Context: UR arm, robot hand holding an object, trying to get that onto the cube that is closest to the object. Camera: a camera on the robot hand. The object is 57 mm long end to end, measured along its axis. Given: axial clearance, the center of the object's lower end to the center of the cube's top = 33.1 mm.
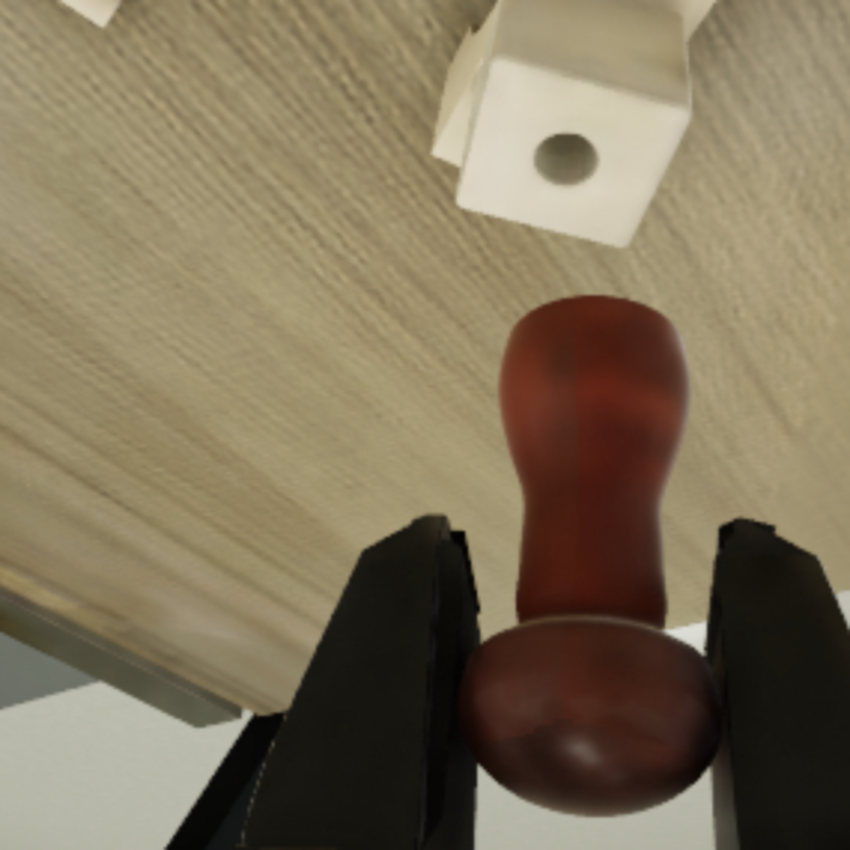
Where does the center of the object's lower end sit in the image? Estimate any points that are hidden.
[594, 348]

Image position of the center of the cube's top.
[565, 163]

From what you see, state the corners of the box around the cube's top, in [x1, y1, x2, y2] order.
[449, 57, 697, 253]

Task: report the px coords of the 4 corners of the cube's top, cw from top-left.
[492, 57], [697, 113], [627, 253], [449, 208]

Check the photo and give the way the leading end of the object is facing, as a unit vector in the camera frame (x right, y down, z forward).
[0.07, -0.80, 0.59]

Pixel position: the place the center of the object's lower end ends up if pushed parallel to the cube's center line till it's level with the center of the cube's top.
[598, 191]

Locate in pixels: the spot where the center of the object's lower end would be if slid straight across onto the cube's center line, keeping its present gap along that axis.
[556, 319]

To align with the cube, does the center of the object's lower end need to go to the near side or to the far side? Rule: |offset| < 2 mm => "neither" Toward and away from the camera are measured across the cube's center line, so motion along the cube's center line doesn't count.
Near side

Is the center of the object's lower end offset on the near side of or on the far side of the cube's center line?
Far side

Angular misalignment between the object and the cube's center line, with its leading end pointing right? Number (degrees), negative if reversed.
-0.5

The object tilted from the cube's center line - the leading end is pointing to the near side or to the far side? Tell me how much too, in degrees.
Near side, 5.7°

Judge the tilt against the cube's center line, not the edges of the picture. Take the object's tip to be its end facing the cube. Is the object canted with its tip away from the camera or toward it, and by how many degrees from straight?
Tip toward the camera, 5.7°
